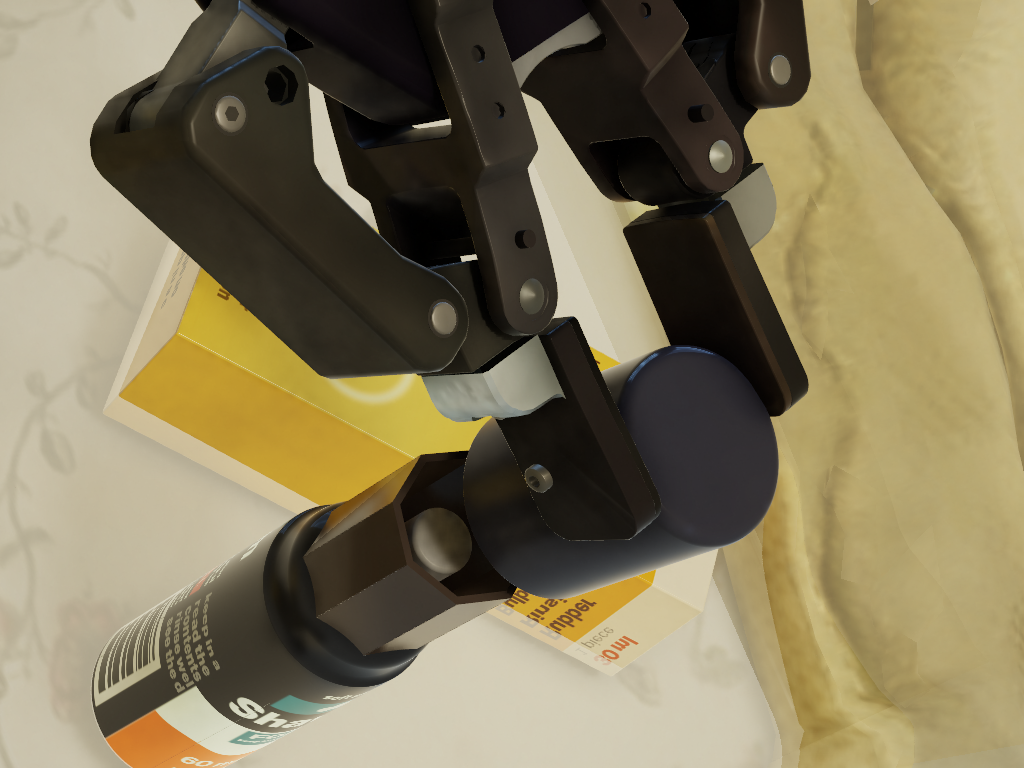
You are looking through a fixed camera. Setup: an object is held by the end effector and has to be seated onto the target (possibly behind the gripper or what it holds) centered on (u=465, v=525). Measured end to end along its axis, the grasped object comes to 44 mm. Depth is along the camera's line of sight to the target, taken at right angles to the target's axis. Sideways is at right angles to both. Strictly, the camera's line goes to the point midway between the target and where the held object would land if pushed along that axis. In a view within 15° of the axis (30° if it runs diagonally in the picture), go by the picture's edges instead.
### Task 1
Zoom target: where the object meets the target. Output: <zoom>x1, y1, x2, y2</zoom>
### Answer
<zoom>240, 140, 810, 710</zoom>
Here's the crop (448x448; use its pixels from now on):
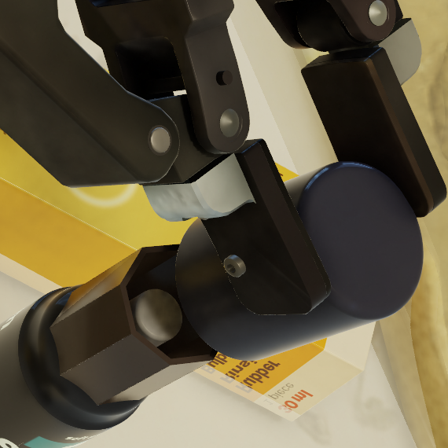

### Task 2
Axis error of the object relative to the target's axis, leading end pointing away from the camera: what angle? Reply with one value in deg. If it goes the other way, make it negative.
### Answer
-3

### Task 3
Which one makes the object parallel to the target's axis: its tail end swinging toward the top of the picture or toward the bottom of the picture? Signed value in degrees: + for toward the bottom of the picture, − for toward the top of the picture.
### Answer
-6

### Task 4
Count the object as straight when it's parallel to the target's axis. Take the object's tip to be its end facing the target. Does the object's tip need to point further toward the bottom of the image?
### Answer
Yes

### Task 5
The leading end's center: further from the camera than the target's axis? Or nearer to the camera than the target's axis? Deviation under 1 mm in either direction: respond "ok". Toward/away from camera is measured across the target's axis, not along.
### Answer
Further

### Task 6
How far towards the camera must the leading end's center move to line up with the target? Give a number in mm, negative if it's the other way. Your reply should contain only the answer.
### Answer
13

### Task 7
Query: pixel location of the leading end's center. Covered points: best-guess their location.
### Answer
(238, 283)

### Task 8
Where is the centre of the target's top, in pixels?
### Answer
(177, 303)

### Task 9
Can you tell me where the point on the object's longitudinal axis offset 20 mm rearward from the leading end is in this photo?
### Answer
(294, 263)

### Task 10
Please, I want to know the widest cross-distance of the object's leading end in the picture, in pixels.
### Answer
157

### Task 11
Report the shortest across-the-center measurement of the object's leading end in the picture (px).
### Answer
120

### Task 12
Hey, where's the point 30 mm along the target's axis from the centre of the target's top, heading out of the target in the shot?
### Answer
(248, 261)

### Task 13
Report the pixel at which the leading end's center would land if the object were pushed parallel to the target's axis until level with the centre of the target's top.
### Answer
(226, 290)

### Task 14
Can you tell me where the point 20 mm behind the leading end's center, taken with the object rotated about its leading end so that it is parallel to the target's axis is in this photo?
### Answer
(286, 256)

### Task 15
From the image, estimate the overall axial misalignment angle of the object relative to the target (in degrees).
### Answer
7
